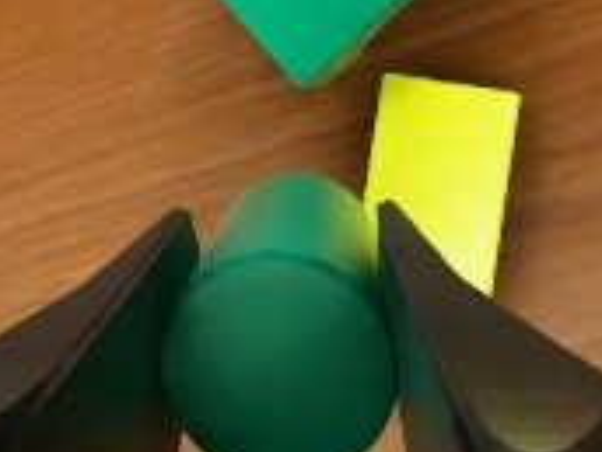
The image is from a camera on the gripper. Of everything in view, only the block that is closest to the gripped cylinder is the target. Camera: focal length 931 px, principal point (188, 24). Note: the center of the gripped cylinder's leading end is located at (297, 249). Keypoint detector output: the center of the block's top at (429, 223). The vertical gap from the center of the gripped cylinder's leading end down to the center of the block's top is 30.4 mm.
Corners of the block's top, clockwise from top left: (382, 71), (522, 93), (478, 382), (340, 347)
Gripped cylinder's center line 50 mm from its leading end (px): (285, 347)
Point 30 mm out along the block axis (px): (417, 245)
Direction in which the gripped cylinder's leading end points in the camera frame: [0.15, -0.03, 0.99]
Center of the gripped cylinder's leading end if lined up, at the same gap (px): (417, 246)
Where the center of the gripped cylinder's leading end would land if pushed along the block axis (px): (326, 226)
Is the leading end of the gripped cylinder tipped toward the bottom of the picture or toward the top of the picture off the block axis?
Up
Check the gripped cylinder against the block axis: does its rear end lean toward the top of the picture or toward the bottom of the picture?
Down
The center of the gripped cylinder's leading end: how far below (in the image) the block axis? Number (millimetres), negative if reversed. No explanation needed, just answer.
1.8
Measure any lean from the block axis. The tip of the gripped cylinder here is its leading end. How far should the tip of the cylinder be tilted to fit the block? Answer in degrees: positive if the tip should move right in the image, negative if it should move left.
+9.7°
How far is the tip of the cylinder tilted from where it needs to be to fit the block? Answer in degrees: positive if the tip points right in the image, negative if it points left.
-9.7°
